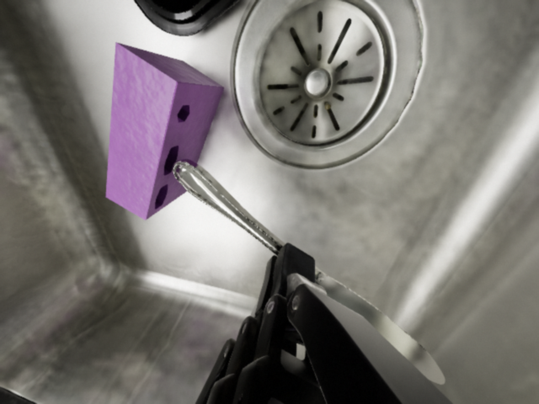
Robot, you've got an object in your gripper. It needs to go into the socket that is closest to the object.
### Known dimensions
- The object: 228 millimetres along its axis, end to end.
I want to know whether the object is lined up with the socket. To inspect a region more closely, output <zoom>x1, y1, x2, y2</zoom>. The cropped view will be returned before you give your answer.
<zoom>140, 120, 270, 250</zoom>
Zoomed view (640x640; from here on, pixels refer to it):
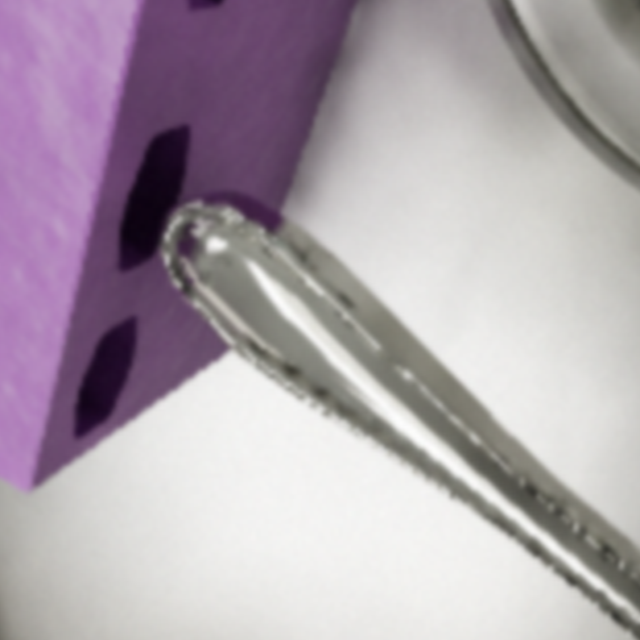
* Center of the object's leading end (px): (177, 217)
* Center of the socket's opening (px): (153, 200)
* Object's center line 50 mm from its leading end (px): (458, 446)
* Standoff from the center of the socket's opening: 3 mm
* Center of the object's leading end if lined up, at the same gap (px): (175, 214)
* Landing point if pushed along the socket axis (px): (155, 203)
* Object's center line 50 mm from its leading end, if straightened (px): (488, 410)
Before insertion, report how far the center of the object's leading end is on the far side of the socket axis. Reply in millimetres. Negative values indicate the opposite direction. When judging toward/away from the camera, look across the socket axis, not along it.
1
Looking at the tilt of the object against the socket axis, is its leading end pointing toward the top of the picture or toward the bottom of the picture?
Up
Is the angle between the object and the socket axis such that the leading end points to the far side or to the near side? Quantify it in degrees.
Far side, 4.3°
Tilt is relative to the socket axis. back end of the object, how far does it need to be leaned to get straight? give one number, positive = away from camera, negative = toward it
+4.3°
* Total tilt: 8.3°
